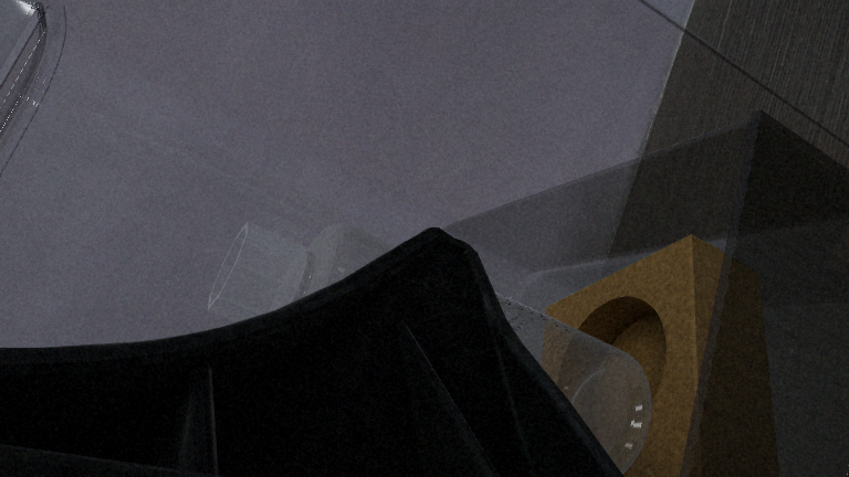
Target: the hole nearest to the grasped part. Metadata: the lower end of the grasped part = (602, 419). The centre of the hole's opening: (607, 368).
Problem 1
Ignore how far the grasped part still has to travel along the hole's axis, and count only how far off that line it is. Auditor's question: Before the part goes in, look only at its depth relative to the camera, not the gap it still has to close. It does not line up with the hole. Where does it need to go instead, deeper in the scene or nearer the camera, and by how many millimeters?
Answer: Deeper in the scene, 8.3 mm
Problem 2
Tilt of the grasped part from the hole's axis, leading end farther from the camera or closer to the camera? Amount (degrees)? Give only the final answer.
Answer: farther, 1°
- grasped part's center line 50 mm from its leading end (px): (445, 354)
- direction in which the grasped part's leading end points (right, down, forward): [0.84, 0.40, 0.35]
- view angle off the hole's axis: 52°
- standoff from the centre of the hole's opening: 1.9 mm
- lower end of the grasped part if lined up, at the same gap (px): (601, 365)
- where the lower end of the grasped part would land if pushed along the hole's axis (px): (607, 421)
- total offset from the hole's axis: 15.6 mm
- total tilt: 1°
